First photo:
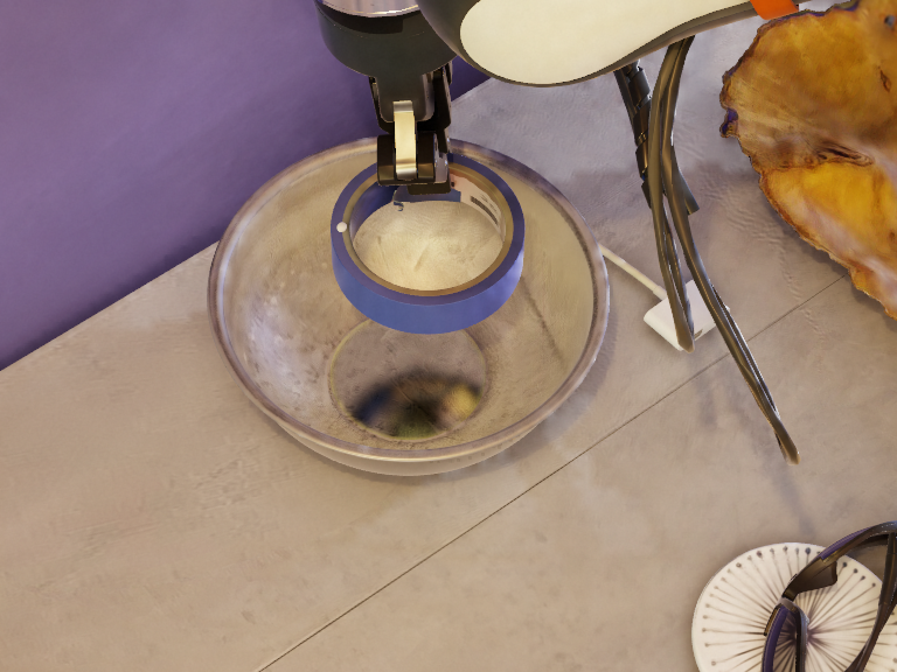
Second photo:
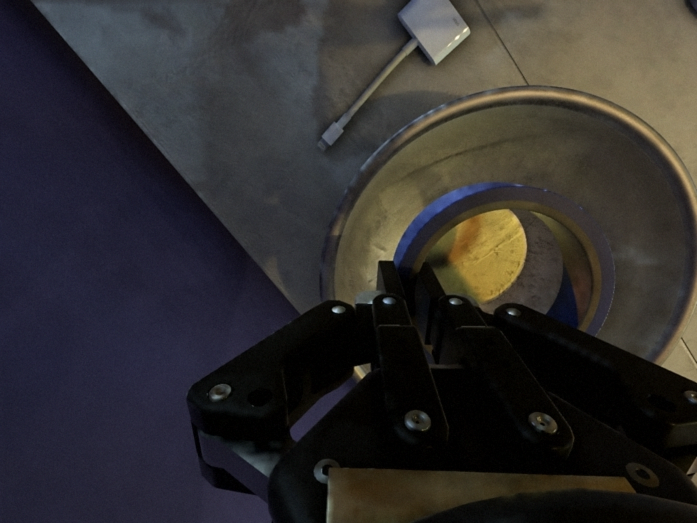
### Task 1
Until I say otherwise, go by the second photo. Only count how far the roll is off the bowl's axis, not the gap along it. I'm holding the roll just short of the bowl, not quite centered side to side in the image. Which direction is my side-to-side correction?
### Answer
Rightward.

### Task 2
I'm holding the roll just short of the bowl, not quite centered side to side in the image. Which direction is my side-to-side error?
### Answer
Leftward.

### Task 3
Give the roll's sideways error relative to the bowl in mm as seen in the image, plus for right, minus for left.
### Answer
-14.4 mm

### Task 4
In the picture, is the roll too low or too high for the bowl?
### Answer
It's too high in the picture.

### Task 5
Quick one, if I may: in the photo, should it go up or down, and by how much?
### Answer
Down, 9.3 mm

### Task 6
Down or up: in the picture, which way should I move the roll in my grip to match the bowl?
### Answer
down
